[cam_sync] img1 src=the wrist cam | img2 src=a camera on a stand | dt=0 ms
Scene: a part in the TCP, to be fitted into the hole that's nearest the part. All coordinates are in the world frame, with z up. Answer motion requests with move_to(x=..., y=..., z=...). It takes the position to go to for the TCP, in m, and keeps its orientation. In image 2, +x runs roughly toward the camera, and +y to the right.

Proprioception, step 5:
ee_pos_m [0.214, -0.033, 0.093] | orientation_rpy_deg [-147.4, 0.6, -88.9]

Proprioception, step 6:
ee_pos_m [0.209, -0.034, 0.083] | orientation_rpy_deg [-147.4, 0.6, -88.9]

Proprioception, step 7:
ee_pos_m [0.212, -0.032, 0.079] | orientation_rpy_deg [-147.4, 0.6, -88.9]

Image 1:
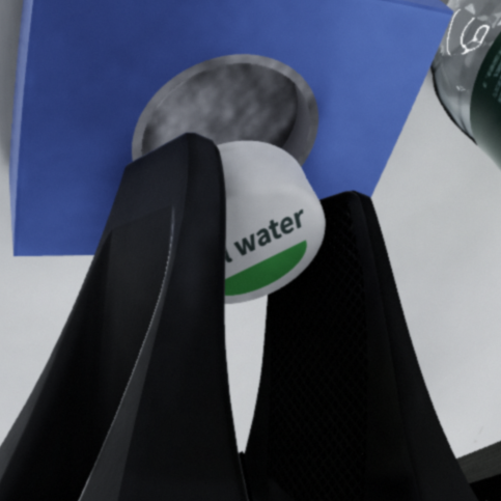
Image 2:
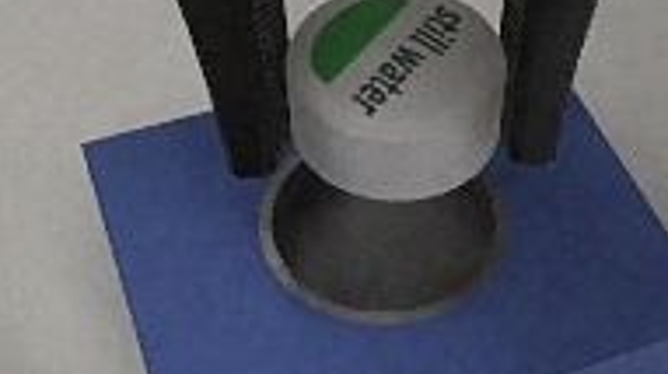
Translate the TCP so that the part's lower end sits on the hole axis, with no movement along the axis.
move_to(x=0.217, y=-0.034, z=0.079)

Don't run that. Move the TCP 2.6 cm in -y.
move_to(x=0.212, y=-0.058, z=0.079)
